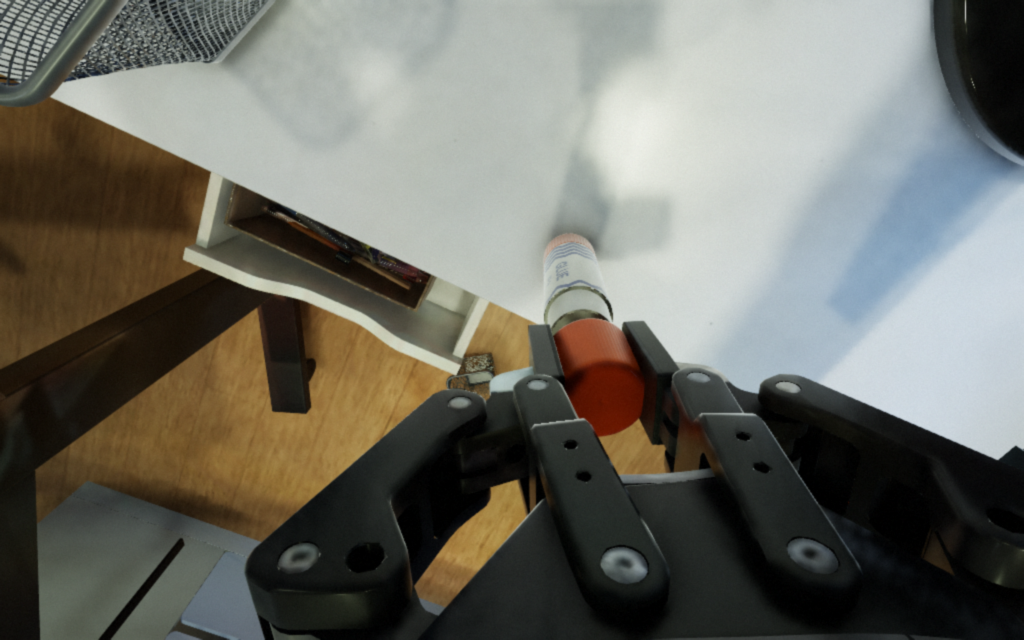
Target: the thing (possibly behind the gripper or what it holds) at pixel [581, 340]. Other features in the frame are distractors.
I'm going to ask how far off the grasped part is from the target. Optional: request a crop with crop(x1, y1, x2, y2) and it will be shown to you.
crop(490, 260, 690, 460)
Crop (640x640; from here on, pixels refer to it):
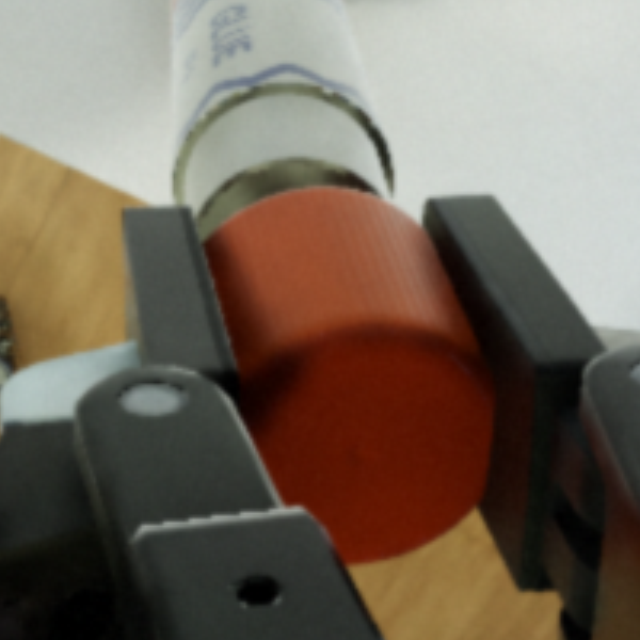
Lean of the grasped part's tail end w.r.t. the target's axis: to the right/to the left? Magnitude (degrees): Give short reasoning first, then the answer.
Leading end at (310, 304)
20 mm back along its center line: (350, 425)
If it were straight, that would be at (327, 408)
The difference has a component of 19.6 px to the right
At about 11.31 px/mm, that's 19.6 / 11.31 = 1.7 mm
Its tail end leans asin(1.7 / 20) = 5° that way, so its leading end points to the left
Final answer: 5 degrees right
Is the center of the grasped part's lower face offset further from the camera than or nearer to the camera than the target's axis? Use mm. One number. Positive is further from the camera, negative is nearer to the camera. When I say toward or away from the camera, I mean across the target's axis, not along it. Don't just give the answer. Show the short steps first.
Leading end at (310, 304), target at (293, 256)
Gap along the axis ≈ 17.0 mm
Pushed straight on, it lands at (298, 232)
Its miss has a component of 23.2 px nearer to the camera
Scale that way ≈ 8.22 px/mm
Offset = 23.2 / 8.22 = 2.8 mm
Final answer: -2.8
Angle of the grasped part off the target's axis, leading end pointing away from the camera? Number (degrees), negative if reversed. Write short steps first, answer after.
Leading end at (310, 304)
20 mm back along its center line: (350, 425)
If it were straight, that would be at (327, 408)
The difference has a component of 20.4 px further from the camera
At about 9.63 px/mm, that's 20.4 / 9.63 = 2.1 mm
Its tail end leans asin(2.1 / 20) = 6° that way, so its leading end points nearer to the camera
Final answer: -6
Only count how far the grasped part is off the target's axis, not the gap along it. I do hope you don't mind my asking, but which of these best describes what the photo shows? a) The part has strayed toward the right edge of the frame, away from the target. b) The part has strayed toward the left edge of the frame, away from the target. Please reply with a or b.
a
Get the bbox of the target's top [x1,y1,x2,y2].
[186, 157, 402, 350]
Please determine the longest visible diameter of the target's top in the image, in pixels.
216
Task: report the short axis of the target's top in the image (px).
191
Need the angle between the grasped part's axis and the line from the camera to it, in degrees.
34
